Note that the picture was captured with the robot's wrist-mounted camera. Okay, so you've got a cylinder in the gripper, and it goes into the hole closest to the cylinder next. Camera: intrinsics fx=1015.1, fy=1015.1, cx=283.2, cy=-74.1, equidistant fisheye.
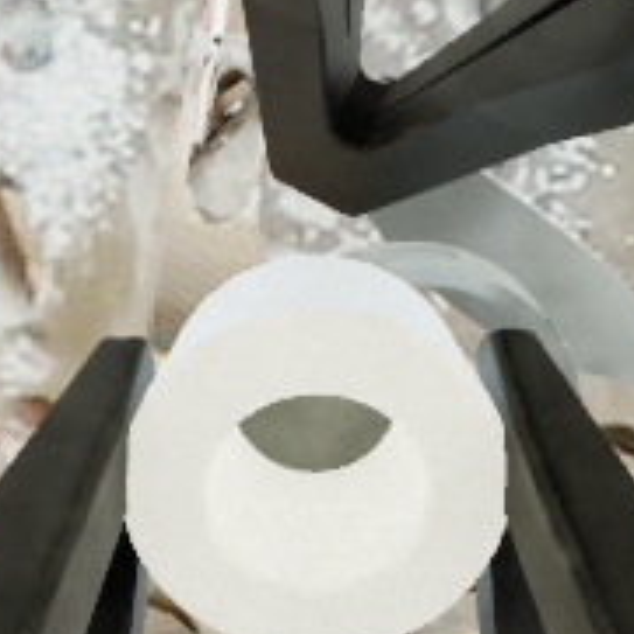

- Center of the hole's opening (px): [418, 425]
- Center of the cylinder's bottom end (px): [314, 395]
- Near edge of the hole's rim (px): [421, 284]
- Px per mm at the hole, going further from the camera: 7.7
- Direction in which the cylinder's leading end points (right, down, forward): [0.02, 0.17, 0.99]
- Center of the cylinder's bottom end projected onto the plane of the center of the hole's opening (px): [315, 391]
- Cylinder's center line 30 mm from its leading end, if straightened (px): [296, 487]
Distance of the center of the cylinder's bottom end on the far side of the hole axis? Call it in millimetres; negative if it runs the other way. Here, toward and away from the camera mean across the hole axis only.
-4.3
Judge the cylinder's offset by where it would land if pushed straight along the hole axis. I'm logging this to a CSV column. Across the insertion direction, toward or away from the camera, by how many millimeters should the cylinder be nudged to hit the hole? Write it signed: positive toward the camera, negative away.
-4.3
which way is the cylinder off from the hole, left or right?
left
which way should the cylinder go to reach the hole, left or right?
right
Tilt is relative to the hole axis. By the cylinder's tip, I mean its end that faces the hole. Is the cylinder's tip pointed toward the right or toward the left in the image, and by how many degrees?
Toward the left, 3°
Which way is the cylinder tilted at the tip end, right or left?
Left
